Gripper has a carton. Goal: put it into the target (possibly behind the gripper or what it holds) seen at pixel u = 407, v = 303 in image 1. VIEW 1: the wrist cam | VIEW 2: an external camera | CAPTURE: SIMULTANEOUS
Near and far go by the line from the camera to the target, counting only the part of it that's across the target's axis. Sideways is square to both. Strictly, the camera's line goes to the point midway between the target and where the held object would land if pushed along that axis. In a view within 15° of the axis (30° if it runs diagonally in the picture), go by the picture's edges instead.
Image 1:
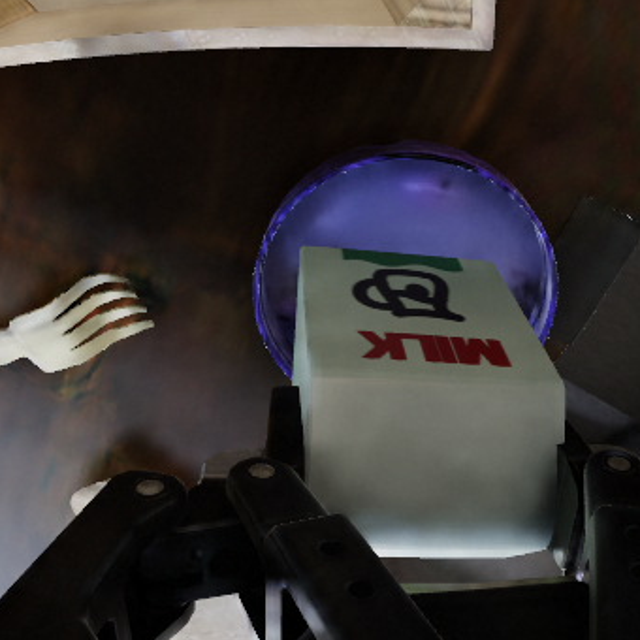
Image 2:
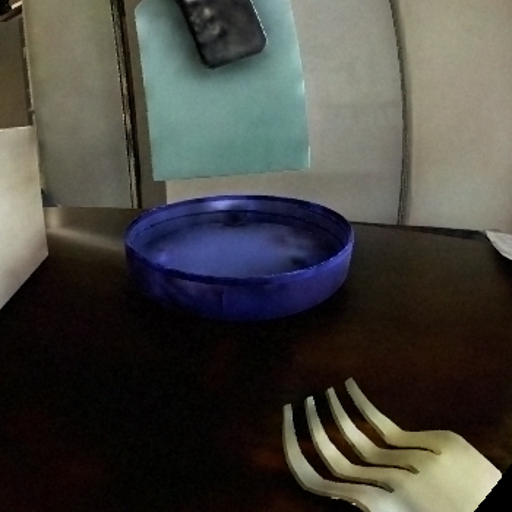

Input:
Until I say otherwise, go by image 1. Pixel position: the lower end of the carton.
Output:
x=388, y=335
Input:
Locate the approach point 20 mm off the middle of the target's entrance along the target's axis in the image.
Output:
x=413, y=340
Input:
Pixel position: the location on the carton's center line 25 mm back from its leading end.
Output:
x=400, y=390
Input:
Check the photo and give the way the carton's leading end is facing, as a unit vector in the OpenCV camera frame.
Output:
[0.03, -0.54, 0.84]
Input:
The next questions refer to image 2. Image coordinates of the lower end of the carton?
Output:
x=229, y=166
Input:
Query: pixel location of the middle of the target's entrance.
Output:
x=239, y=225
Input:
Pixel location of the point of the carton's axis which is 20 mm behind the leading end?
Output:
x=224, y=112
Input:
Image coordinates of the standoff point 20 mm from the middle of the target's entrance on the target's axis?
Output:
x=240, y=176
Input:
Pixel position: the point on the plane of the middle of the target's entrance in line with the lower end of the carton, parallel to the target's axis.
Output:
x=229, y=232
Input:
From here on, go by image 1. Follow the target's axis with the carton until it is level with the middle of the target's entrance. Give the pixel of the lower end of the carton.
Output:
x=384, y=287
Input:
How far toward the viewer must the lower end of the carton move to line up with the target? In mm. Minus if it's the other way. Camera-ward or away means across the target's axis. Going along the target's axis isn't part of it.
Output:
-6.4
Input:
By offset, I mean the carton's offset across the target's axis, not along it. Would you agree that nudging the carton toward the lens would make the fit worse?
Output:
Yes
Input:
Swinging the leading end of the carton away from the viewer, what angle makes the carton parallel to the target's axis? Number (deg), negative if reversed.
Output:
-1
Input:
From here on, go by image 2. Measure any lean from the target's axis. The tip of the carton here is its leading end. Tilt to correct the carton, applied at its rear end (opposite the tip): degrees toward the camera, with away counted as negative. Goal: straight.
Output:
3°
